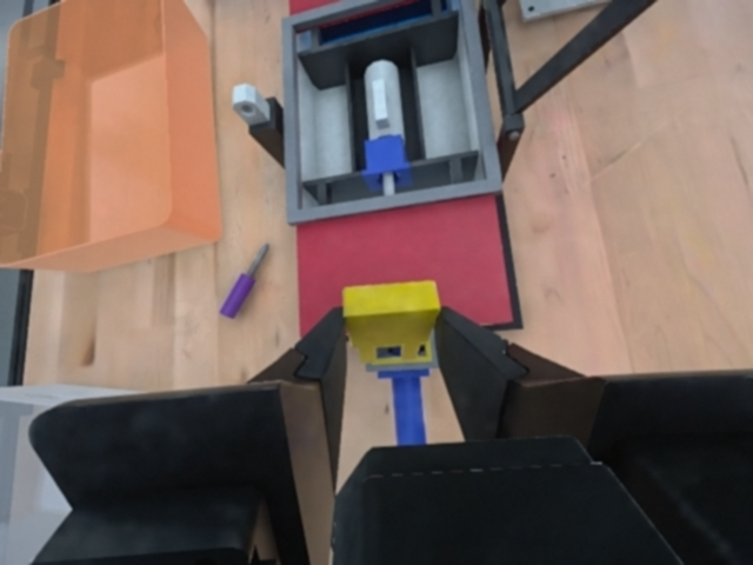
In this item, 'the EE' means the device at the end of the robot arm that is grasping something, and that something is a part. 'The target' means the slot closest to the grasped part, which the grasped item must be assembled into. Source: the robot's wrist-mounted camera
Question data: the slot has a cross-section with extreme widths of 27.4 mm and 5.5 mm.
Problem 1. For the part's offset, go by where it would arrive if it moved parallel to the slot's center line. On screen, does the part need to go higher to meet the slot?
Yes

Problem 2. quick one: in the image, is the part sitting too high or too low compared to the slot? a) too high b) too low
b

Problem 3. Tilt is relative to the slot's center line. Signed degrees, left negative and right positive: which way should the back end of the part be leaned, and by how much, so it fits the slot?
-10°

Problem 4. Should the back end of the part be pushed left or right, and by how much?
Left, 10°

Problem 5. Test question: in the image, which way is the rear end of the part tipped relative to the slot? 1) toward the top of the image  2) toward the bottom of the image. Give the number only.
1

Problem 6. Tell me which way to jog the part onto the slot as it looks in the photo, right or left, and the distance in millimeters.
Right, 2 millimeters

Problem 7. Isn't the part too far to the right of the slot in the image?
No

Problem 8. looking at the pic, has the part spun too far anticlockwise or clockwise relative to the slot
anticlockwise

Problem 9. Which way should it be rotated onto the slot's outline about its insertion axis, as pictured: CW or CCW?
CW
